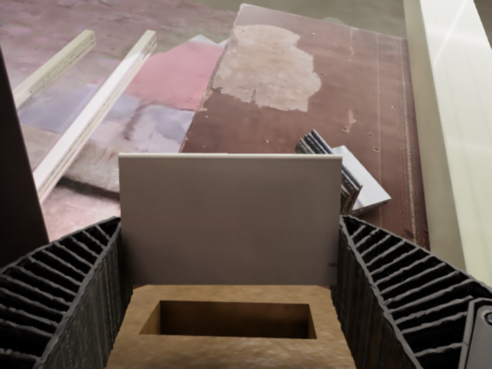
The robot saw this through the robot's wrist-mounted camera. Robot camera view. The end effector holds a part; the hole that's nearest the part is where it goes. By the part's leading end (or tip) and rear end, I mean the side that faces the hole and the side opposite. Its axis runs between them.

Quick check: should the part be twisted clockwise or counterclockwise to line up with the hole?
clockwise

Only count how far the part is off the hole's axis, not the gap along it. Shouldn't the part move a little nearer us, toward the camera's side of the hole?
No

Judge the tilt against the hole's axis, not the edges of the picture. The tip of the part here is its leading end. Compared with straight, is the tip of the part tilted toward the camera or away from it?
The tip is tilted 4° away from the camera.

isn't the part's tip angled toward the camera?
no

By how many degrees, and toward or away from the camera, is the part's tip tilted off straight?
4 degrees, away from the camera.
